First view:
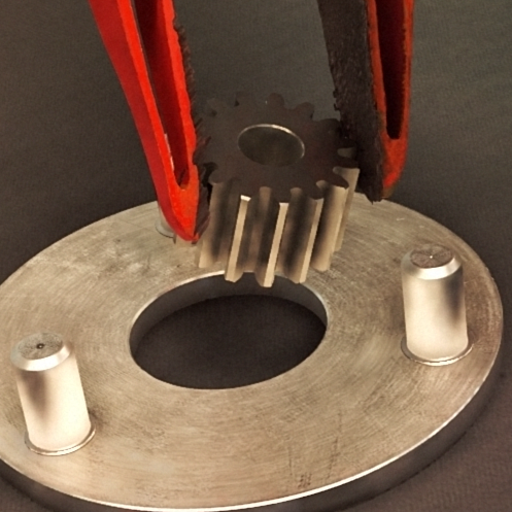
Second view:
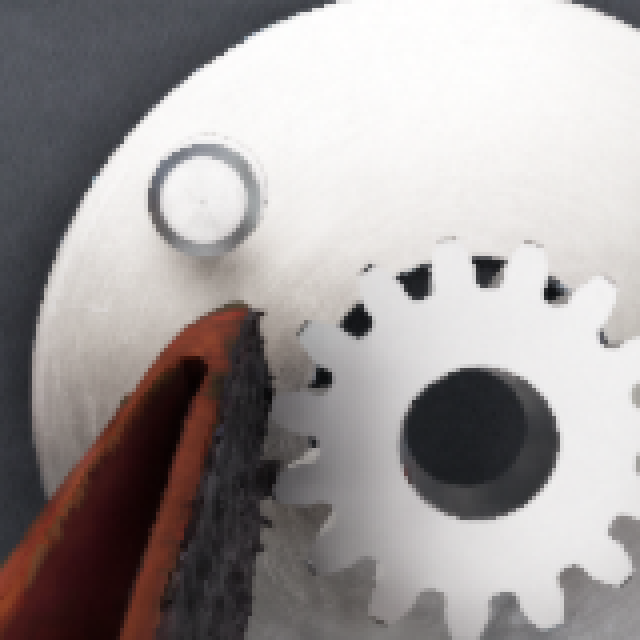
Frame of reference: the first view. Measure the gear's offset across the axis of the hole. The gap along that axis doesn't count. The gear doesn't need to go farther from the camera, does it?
Yes, it does.
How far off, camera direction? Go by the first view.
3.9 mm too close to the camera.
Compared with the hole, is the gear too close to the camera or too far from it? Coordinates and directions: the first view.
Too close
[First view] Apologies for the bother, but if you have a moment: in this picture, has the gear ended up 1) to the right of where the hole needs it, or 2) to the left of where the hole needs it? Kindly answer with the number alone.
1
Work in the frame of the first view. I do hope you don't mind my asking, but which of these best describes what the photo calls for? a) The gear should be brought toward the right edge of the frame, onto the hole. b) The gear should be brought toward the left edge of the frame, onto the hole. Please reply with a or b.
b
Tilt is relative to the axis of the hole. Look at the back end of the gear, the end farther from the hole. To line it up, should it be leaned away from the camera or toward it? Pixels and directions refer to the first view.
Away
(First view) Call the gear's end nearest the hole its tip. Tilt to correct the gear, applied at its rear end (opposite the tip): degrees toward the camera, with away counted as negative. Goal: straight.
-9°
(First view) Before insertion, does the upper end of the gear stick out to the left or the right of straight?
right
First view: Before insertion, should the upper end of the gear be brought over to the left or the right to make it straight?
left
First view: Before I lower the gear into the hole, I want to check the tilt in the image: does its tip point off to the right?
No
